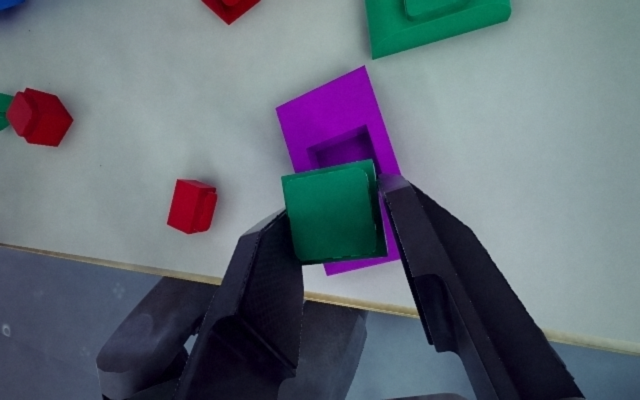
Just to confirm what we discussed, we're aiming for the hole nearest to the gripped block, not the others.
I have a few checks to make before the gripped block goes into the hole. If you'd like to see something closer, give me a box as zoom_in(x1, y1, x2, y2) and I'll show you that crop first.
zoom_in(210, 10, 530, 330)
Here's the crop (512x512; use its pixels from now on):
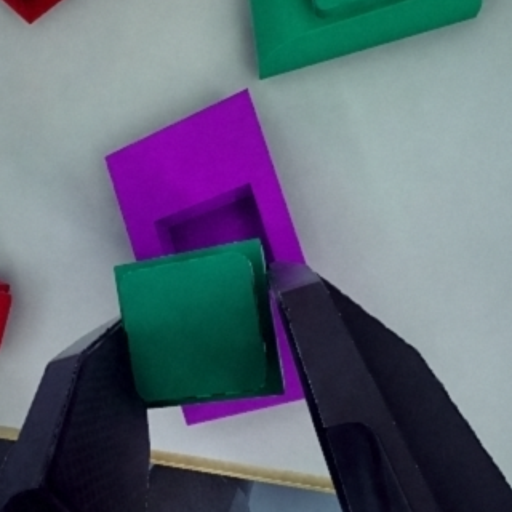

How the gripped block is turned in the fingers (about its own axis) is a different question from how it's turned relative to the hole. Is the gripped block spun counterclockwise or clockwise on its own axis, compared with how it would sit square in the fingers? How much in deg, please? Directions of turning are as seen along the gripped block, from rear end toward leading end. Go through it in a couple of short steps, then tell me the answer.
Across its leading end, its midline runs from [199, 260] to [219, 384]
Square in the fingers, that would run from [191, 262] to [227, 383]
So it's rolled about 8° clockwise
Answer: clockwise, 8 degrees

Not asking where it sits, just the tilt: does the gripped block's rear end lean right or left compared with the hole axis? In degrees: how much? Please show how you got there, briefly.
Leading end at [209, 322]
20 mm back along its center line: [193, 328]
If it were straight, that would be at [186, 330]
The difference has a component of 7.5 px right
At about 4.82 px/mm, that's 7.5 / 4.82 = 1.6 mm
Its rear end leans asin(1.6 / 20) = 5° that way, so its leading end points left
Answer: right, 5 degrees

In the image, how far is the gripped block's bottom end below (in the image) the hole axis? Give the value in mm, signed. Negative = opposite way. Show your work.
Leading end at [209, 322], hole at [215, 252]
Gap along the axis ≈ 24.1 mm
Pushed straight in, it lands at [228, 316]
Its miss has a component of 64.2 px down in the image
Scale that way ≈ 3.32 px/mm
Offset = 64.2 / 3.32 = 19.3 mm
Answer: 19.3

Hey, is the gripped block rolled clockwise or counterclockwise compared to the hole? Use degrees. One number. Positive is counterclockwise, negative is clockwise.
-8

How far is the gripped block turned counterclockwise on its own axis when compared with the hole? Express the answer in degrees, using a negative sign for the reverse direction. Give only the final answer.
-8

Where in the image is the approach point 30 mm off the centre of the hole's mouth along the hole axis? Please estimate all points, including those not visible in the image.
[187, 241]

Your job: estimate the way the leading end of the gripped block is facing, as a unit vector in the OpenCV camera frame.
[0.24, -0.01, 0.97]

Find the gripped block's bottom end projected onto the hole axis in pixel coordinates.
[193, 244]
